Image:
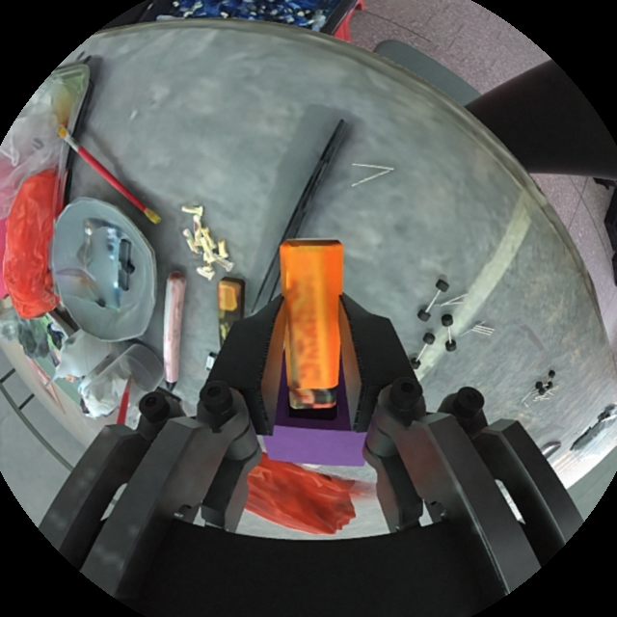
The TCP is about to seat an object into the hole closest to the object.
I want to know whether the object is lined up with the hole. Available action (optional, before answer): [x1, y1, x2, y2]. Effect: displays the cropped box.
[190, 190, 470, 470]
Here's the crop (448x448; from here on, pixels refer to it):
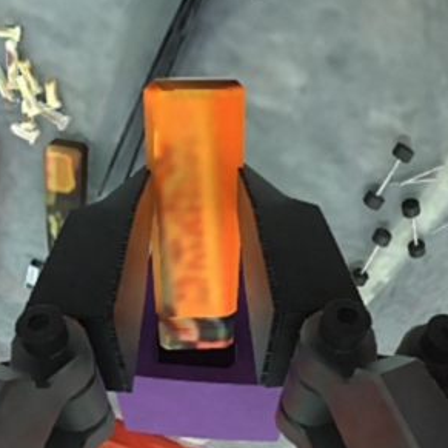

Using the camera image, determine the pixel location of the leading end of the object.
(196, 341)

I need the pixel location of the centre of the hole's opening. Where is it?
(194, 348)

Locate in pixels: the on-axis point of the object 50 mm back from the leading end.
(195, 201)

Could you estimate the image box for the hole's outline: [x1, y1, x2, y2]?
[150, 329, 237, 368]

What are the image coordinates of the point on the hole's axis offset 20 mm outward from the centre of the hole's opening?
(193, 306)

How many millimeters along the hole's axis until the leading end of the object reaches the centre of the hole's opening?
3.2 mm

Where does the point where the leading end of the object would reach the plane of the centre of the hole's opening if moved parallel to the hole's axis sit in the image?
(196, 347)

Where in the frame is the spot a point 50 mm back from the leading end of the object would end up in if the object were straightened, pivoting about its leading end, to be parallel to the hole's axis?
(196, 209)

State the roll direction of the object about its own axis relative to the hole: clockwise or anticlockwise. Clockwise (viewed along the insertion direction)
anticlockwise

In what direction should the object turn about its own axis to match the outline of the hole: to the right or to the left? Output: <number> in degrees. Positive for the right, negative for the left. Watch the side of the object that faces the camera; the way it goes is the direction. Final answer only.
-7.8

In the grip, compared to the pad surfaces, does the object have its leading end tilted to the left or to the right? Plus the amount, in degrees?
left, 0.3°

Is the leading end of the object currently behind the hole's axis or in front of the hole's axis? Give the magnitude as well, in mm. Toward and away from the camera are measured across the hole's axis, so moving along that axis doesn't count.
behind, 0.4 mm

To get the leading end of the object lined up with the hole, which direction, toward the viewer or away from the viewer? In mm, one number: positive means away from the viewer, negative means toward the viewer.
-0.4

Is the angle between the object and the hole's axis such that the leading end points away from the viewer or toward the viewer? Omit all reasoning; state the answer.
toward

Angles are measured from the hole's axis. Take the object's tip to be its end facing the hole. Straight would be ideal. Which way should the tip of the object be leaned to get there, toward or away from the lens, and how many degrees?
Away from the lens, 5.7°
